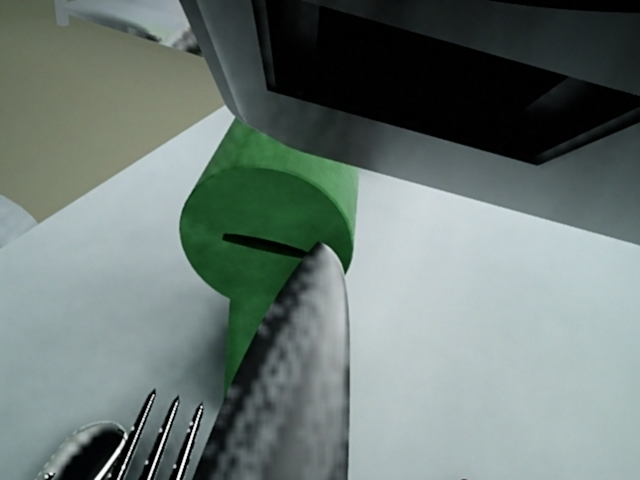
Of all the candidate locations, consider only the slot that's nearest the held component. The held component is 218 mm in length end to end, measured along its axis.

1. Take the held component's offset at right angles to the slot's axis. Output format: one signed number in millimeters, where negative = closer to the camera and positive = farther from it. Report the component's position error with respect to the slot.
-11.1
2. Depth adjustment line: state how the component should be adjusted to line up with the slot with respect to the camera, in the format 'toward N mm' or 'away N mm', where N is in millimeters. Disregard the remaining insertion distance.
away 11.1 mm
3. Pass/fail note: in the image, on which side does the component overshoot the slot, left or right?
Right
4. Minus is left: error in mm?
10.9 mm
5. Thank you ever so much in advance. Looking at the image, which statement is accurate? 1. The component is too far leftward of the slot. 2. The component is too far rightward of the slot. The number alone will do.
2
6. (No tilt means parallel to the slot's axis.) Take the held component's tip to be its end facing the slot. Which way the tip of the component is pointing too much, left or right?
It points too much to the right.
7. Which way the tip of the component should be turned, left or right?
It should be turned to the left.
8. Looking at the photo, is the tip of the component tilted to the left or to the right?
To the right.
